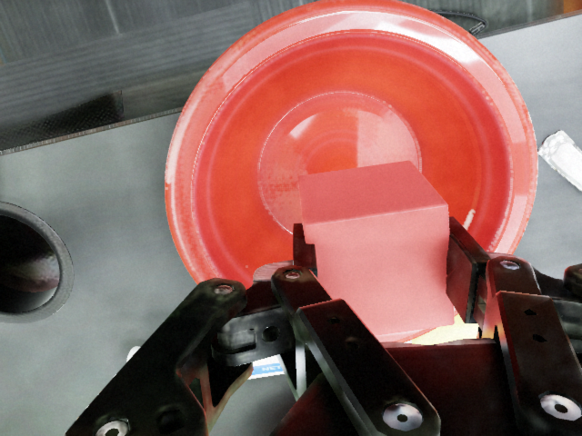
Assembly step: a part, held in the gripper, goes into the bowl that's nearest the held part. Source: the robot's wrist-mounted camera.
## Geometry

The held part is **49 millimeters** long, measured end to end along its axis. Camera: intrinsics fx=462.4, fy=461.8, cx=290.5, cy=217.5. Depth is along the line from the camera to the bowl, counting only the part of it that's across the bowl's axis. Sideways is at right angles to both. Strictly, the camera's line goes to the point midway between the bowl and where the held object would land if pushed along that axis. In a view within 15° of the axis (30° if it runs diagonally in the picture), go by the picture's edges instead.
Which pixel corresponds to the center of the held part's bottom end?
(360, 218)
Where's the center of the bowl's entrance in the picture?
(352, 204)
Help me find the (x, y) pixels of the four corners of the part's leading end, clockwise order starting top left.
(297, 175), (413, 159), (418, 258), (311, 272)
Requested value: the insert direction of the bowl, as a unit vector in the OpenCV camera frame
[-0.02, -0.37, 0.93]
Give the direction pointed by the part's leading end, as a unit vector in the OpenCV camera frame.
[-0.01, -0.38, 0.93]
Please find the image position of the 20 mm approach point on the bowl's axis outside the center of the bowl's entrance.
(358, 220)
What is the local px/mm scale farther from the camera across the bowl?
2.0
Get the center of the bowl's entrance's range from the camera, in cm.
22.0 cm
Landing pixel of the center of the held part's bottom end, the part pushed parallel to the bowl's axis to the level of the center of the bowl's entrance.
(353, 202)
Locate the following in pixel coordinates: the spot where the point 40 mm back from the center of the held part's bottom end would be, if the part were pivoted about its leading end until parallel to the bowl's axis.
(378, 261)
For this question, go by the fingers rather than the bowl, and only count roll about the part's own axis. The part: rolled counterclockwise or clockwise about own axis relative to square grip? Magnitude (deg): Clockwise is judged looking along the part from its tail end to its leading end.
Counterclockwise, 6 deg
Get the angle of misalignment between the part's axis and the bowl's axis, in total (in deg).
1 deg
